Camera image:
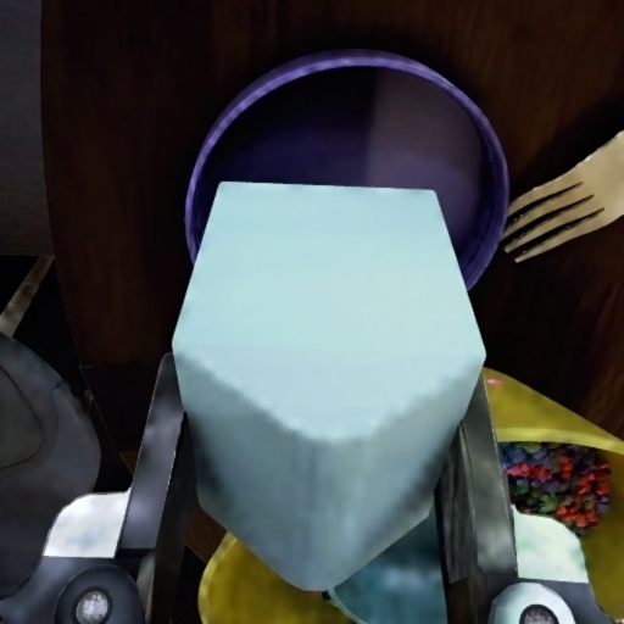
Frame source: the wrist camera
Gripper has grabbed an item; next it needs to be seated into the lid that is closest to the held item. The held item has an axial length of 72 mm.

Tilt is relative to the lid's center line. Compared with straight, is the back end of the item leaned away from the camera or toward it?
Away from the camera
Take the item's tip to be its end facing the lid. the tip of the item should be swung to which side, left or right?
left
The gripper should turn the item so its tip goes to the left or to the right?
So the tip goes to the left.
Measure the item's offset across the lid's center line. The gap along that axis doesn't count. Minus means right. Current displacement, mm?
10 mm
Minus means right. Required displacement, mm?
-10 mm
